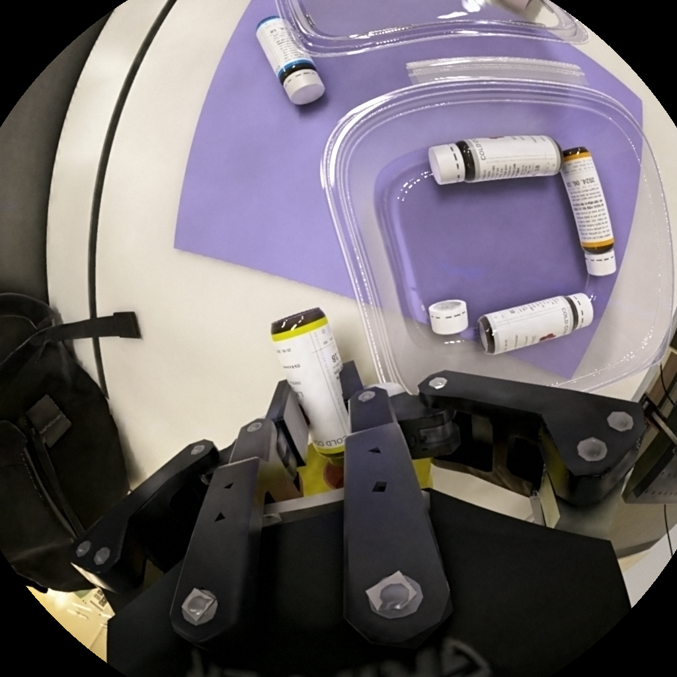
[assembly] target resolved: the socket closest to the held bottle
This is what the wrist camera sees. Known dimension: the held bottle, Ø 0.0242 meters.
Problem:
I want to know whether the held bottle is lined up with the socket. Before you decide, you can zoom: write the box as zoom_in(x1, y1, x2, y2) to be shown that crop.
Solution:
zoom_in(190, 290, 470, 570)
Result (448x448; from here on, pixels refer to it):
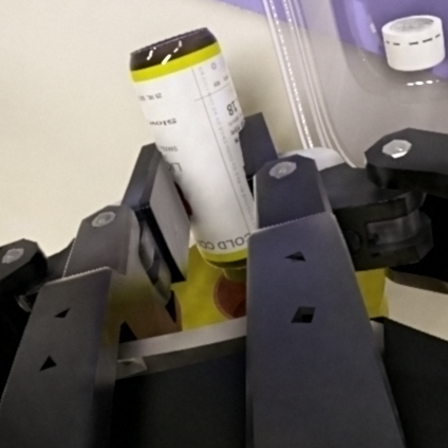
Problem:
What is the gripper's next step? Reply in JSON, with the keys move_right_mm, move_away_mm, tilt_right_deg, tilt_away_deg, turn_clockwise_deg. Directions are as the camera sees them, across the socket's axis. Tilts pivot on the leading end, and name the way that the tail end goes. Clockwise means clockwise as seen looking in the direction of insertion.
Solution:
{"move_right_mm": 1.8, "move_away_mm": 0.3, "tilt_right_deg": 1, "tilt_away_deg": -8, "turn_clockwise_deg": 0}
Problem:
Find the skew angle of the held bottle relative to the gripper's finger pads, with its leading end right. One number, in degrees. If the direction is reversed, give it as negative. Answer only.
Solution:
-0.1
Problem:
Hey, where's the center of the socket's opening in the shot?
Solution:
(262,284)
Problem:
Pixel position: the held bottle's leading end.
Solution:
(249,265)
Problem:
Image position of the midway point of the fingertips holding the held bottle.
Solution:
(213,160)
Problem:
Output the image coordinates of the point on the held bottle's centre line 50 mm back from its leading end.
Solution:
(193,113)
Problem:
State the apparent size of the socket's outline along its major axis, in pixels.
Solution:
95 px
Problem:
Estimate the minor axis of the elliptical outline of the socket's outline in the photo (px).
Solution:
65 px
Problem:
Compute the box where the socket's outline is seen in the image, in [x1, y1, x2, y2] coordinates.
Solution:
[217, 252, 309, 320]
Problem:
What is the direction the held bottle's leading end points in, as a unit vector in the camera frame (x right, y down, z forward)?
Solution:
[0.30, 0.94, 0.18]
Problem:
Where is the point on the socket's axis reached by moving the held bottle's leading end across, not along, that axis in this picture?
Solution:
(255,262)
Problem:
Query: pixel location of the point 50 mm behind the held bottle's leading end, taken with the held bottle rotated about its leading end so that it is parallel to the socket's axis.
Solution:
(198,119)
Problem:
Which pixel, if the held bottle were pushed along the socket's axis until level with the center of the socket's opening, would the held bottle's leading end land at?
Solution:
(257,286)
